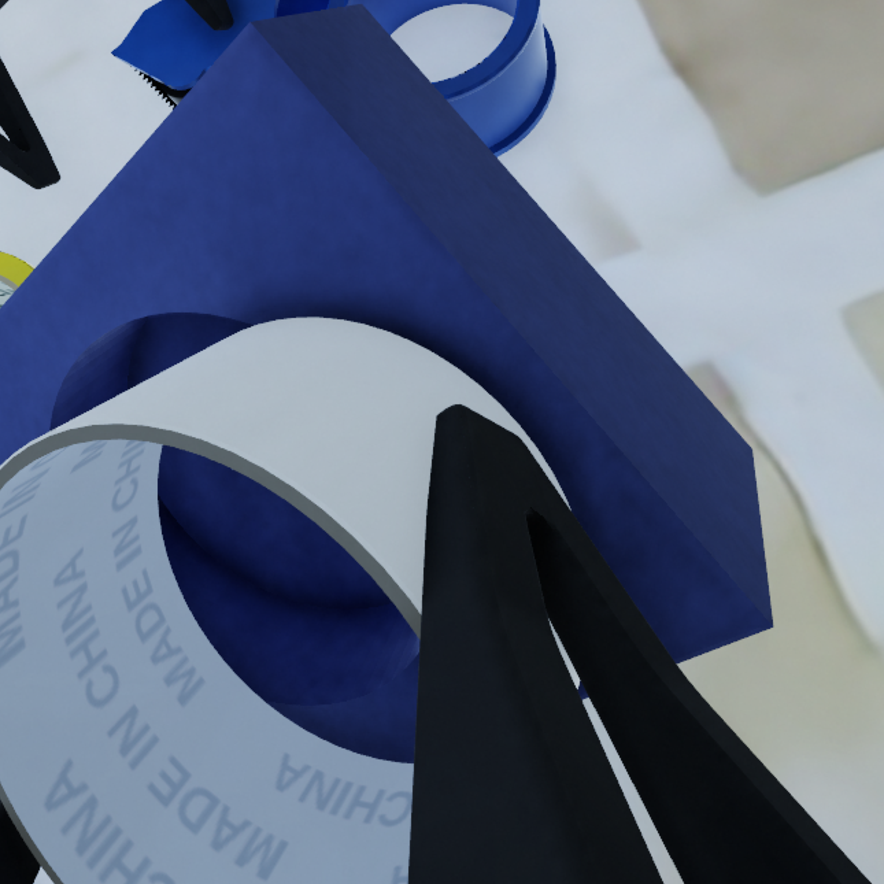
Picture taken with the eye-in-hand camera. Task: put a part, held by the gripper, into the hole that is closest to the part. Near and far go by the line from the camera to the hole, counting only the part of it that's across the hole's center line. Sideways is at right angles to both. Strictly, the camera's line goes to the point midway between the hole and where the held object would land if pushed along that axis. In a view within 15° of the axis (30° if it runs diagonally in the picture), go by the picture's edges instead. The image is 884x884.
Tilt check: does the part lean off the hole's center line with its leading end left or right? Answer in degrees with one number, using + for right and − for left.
+6
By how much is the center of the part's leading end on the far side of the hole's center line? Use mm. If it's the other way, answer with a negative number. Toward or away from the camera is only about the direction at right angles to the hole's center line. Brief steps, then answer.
Leading end at [340, 550], hole at [226, 518]
Gap along the axis ≈ 5.7 mm
Pushed straight in, it lands at [352, 529]
Its miss has a component of 70.0 px to the near side
Scale that way ≈ 4.14 px/mm
Offset = 70.0 / 4.14 = 16.9 mm
Answer: -16.9
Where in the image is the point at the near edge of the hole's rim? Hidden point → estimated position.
[325, 364]
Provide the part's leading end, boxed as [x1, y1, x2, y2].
[147, 316, 589, 776]
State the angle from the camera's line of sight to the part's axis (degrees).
40°
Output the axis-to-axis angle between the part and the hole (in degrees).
7°
